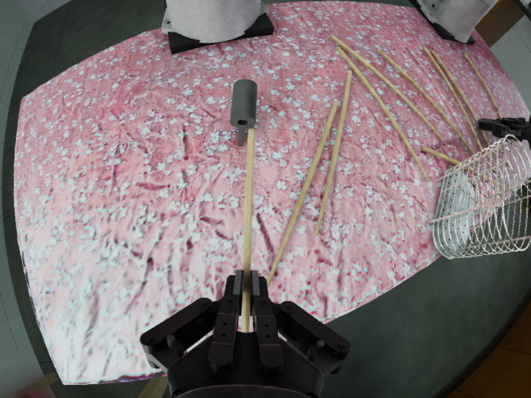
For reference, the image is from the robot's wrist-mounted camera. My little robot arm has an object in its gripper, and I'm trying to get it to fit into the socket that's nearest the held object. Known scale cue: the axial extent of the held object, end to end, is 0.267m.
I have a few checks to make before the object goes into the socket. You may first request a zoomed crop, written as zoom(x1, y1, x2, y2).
zoom(200, 80, 300, 180)
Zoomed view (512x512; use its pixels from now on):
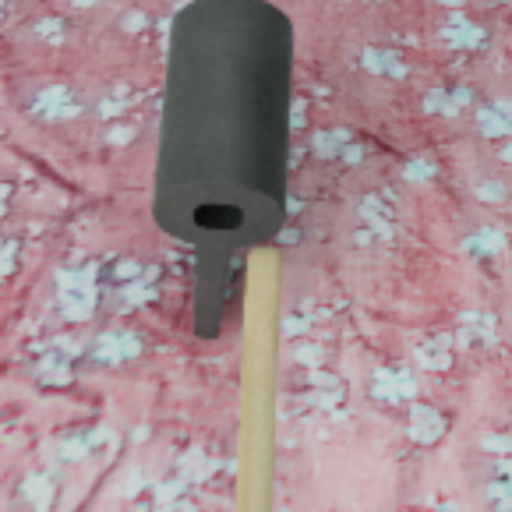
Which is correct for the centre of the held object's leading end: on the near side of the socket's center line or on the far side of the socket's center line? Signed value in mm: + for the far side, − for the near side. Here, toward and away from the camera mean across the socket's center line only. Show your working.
Leading end at (265, 249), socket at (218, 217)
Gap along the axis ≈ 8.4 mm
Pushed straight in, it lands at (267, 213)
Its miss has a component of 6.0 px to the near side
Scale that way ≈ 2.46 px/mm
Offset = 6.0 / 2.46 = 2.4 mm
Answer: -2.4
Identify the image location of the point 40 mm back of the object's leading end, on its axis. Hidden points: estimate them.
(256, 439)
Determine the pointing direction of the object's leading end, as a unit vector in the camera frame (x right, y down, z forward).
[0.02, -0.98, 0.21]
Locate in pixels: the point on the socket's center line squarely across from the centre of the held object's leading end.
(216, 253)
